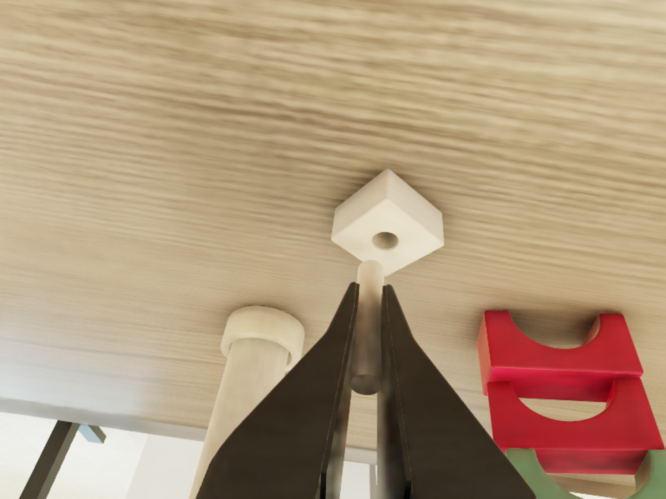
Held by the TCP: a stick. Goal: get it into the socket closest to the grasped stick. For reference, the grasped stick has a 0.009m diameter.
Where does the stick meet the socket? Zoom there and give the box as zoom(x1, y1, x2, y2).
zoom(260, 190, 440, 370)
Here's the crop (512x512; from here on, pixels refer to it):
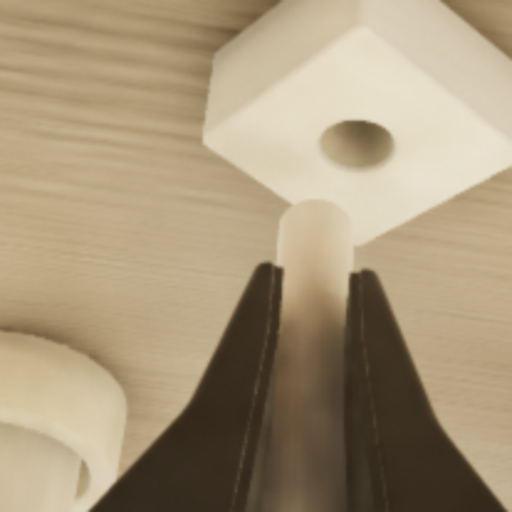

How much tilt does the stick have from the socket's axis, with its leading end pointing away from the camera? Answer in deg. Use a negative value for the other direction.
11

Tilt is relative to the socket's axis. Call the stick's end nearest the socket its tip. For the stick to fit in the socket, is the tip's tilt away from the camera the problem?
Yes

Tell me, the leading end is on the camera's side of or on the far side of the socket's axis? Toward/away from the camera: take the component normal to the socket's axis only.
far side

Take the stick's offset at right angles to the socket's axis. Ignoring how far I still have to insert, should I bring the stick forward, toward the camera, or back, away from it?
I should bring it forward.
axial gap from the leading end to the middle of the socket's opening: 10.0 mm

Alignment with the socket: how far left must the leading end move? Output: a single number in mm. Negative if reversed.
-4.5

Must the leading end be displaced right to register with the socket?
yes
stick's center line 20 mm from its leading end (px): (311, 341)
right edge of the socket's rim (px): (395, 150)
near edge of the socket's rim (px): (358, 122)
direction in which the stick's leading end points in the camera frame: [0.09, -0.61, 0.79]
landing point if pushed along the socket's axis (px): (320, 165)
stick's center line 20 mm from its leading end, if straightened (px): (307, 362)
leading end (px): (316, 226)
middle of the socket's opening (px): (356, 148)
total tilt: 11 deg
